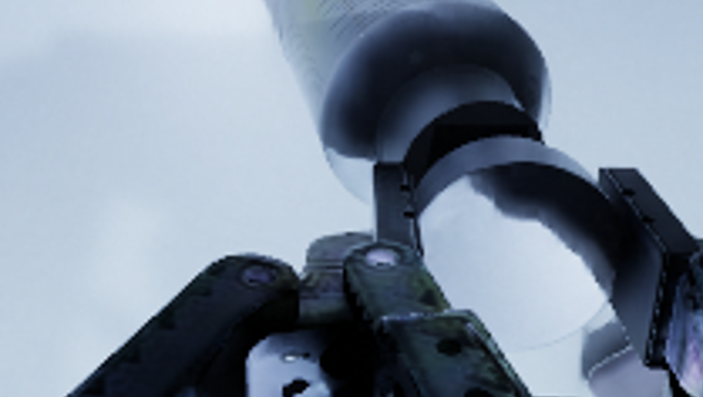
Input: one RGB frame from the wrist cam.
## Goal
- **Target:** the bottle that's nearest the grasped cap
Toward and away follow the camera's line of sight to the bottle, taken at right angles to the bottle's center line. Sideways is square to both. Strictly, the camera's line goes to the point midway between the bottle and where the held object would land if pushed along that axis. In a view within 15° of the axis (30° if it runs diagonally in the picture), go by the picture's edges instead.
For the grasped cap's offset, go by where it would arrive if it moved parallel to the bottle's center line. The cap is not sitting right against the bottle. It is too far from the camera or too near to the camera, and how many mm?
Too far from the camera, by 3.8 mm.

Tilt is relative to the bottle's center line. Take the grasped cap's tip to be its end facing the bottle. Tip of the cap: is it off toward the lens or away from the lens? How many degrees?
Away from the lens, 14°

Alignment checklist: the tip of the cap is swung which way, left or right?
right
